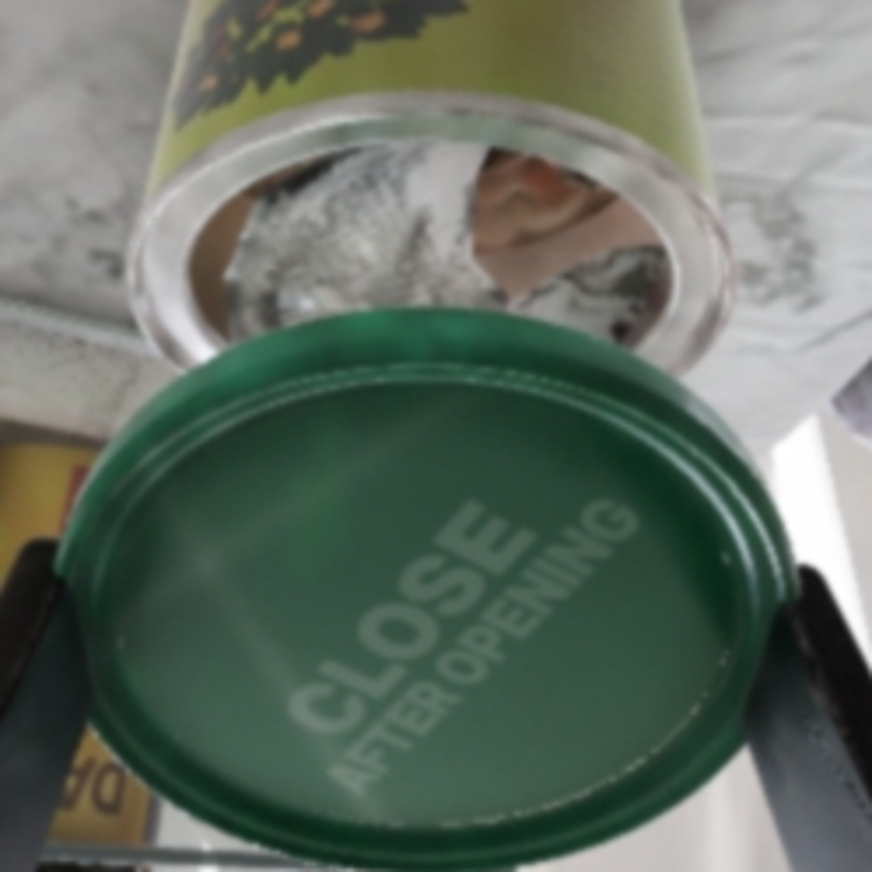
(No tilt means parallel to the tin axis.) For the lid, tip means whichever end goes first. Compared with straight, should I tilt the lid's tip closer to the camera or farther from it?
Closer to the camera.
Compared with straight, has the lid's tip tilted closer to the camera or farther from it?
Farther from the camera.
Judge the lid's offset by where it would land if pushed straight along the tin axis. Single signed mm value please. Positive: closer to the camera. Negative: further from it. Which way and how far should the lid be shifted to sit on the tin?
4
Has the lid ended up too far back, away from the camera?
Yes
